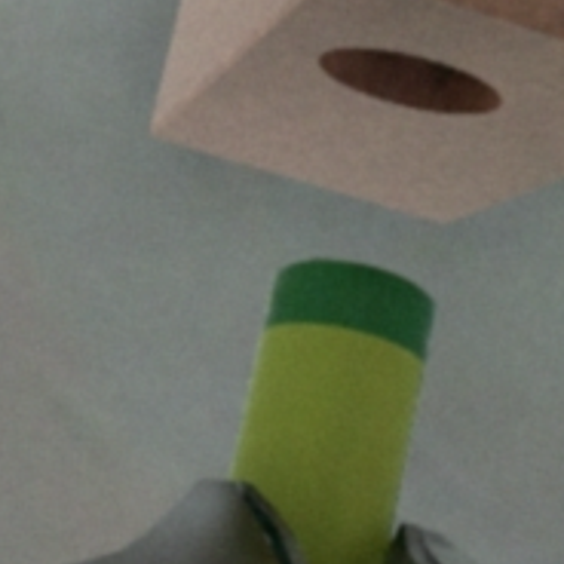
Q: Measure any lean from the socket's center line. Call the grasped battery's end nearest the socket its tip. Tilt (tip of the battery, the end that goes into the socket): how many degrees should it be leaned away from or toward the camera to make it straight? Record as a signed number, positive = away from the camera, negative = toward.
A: -10°
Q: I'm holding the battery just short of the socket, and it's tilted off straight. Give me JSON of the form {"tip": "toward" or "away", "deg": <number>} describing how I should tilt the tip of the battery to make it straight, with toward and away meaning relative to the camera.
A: {"tip": "toward", "deg": 10}
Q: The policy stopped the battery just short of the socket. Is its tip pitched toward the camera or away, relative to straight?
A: Its tip is pitched away from the camera.
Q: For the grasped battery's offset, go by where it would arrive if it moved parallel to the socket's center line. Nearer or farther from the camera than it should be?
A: farther
